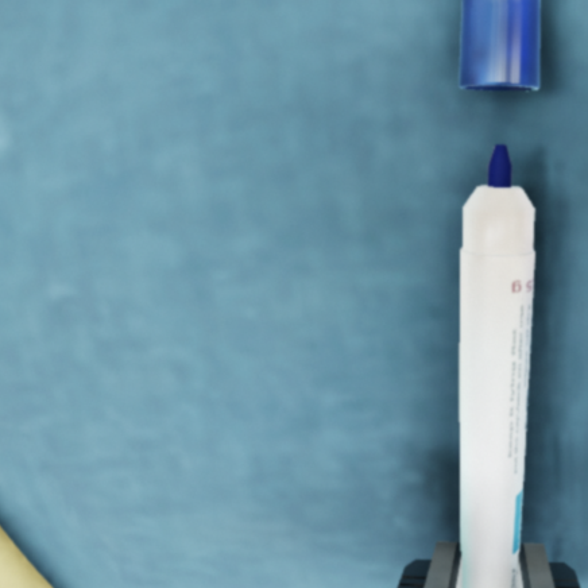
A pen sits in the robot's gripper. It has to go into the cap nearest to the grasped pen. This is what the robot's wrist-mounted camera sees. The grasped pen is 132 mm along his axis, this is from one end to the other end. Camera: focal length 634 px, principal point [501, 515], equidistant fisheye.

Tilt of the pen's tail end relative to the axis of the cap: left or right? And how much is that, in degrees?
Left, 1°

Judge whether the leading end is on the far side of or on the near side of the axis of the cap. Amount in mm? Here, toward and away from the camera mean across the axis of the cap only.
Can't tell exactly from this view: somewhere between 15 mm to the near side and 1 mm to the far side. A closer look or another angle would help.
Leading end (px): [500, 144]
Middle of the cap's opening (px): [499, 88]
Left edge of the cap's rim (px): [462, 88]
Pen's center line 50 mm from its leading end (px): [493, 393]
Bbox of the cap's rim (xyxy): [462, 85, 535, 90]
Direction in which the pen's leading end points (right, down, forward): [0.03, -0.83, -0.56]
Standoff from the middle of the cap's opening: 11 mm
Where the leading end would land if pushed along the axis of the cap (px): [501, 85]
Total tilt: 1°
